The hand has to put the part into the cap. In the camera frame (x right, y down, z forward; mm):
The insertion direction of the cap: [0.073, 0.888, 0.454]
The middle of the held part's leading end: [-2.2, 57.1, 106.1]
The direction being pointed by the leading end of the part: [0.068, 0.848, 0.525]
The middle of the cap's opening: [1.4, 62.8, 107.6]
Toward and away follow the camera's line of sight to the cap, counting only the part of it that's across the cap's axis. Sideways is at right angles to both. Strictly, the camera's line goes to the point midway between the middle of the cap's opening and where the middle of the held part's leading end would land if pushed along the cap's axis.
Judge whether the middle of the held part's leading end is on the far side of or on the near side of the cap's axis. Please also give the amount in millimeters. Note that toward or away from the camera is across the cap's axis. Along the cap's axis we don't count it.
Far side, 1.6 mm
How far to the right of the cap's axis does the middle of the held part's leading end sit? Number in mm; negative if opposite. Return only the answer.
-3.0
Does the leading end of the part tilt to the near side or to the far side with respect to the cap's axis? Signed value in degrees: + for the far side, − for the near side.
5
